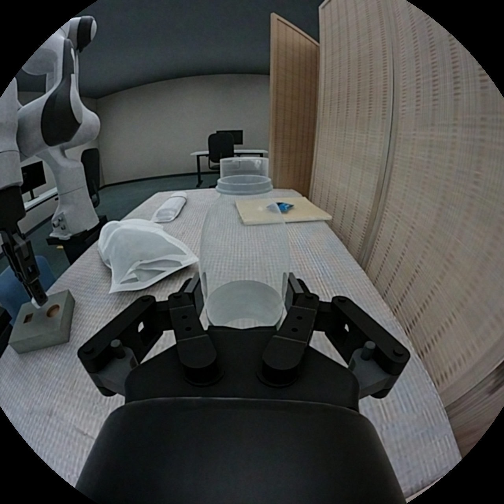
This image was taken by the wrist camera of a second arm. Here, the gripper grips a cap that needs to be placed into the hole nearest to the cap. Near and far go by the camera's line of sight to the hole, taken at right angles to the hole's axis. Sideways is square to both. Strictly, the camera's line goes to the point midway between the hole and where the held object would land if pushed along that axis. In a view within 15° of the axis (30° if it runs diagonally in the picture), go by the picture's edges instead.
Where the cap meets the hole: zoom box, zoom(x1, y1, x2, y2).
zoom(0, 250, 100, 350)
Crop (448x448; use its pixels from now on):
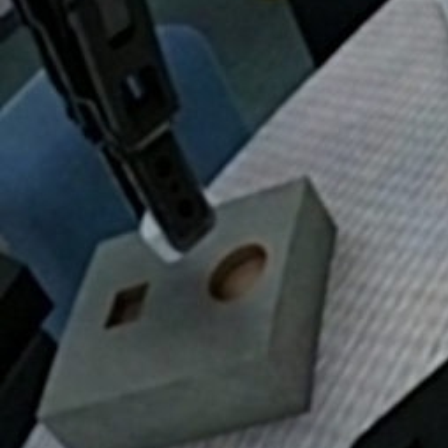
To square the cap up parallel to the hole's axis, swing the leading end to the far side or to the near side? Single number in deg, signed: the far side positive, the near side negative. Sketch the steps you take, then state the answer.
If it were straight, the cap would be seen about 65° from end-on
It's seen about 69° from end-on
Its tail end leans 69 - 65 = 4° to the far side, so its leading end points to the near side
Answer: 4
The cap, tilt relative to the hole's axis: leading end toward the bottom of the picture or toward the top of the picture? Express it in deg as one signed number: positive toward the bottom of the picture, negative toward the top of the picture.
-15
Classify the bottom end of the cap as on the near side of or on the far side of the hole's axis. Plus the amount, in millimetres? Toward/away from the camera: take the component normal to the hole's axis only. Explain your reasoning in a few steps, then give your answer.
Leading end at x=186, y=226, hole at x=237, y=271
Gap along the axis ≈ 31.9 mm
Pushed straight in, it lands at x=229, y=291
Its miss has a component of 9.5 px to the near side
Scale that way ≈ 1.3 px/mm
Offset = 9.5 / 1.3 = 7.3 mm
Answer: near side, 7.3 mm
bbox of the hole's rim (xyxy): [207, 243, 267, 301]
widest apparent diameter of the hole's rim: 73 px
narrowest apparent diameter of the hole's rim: 40 px
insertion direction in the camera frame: [-0.01, 0.86, 0.52]
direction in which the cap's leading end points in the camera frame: [0.14, 0.71, 0.69]
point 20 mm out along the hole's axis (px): x=211, y=232
